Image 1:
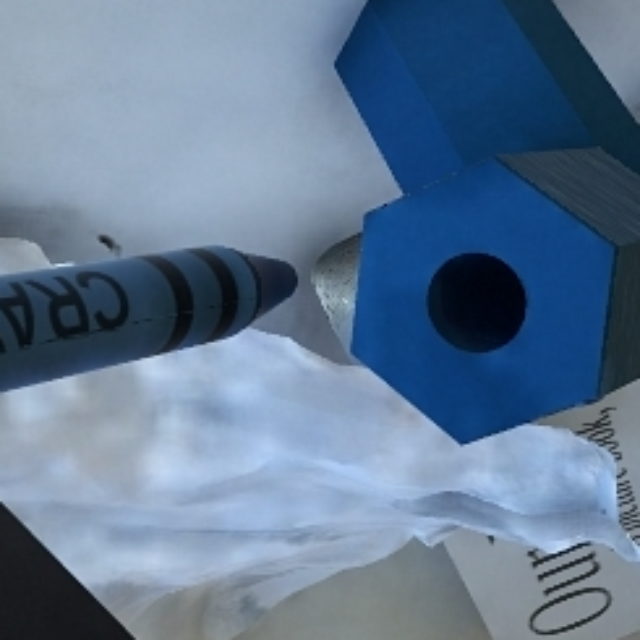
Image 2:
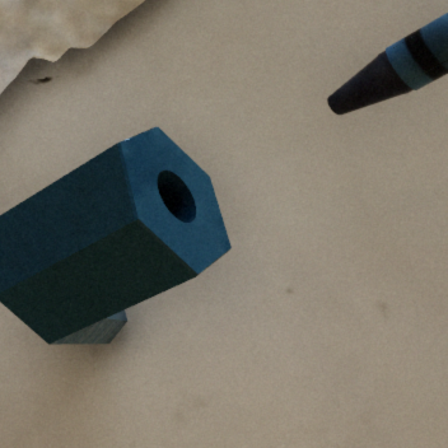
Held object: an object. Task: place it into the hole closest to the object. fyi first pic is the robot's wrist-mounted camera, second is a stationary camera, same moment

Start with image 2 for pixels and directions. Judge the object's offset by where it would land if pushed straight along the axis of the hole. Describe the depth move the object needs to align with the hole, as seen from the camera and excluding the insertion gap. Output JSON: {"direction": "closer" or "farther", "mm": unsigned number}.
{"direction": "closer", "mm": 8.5}
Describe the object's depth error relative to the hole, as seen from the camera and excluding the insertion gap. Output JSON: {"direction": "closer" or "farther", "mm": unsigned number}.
{"direction": "farther", "mm": 8.5}
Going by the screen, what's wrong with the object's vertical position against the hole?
It's high
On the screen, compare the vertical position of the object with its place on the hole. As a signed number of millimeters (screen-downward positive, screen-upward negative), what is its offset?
-0.7 mm
